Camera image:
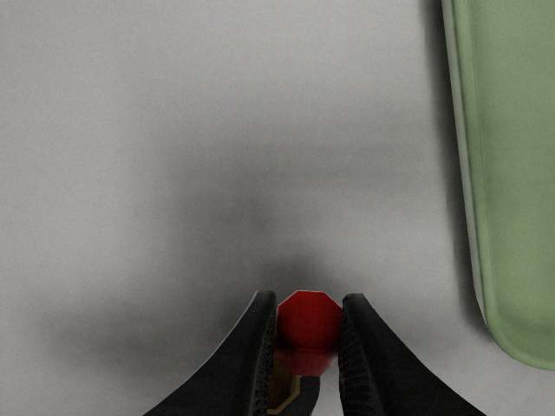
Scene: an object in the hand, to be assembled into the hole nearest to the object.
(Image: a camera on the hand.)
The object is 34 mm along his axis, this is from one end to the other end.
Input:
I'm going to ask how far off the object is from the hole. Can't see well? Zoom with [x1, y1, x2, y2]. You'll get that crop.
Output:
[190, 216, 390, 416]
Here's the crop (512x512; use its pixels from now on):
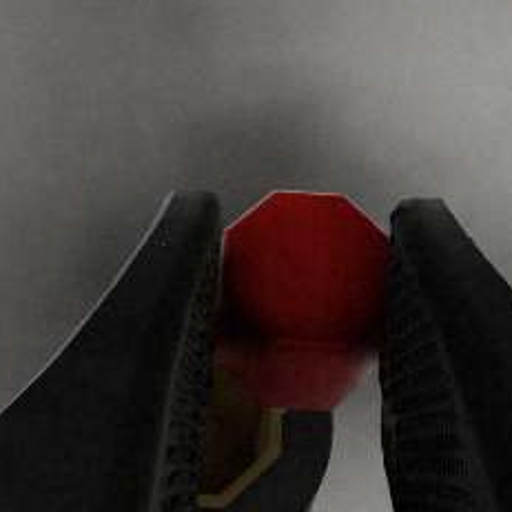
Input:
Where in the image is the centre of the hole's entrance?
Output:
[189, 409]
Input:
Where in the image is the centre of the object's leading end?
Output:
[278, 405]
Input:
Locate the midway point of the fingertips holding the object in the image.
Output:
[307, 251]
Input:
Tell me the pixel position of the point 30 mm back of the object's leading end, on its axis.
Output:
[306, 285]
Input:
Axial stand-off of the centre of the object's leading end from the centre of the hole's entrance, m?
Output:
0.015 m
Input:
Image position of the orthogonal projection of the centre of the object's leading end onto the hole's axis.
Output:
[195, 360]
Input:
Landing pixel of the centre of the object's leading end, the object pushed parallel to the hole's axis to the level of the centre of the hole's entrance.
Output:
[266, 451]
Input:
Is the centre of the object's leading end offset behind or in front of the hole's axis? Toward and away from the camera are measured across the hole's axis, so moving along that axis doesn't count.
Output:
in front
